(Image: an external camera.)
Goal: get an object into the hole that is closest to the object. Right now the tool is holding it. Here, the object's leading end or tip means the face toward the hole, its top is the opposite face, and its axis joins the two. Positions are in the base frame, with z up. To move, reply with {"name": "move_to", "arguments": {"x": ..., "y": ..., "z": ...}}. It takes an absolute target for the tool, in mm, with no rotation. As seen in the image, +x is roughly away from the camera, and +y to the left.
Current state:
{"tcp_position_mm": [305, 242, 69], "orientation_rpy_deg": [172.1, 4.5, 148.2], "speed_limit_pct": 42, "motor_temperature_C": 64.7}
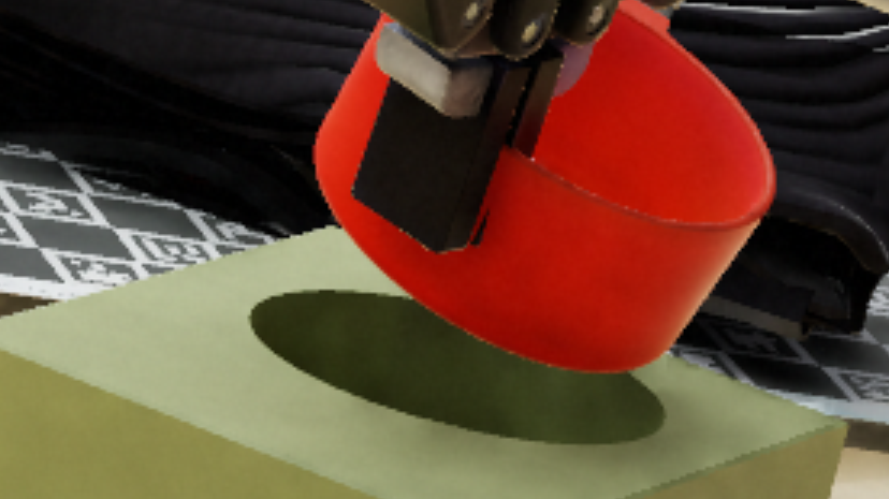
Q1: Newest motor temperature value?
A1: 64.7 C

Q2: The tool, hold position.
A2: {"name": "move_to", "arguments": {"x": 305, "y": 242, "z": 69}}
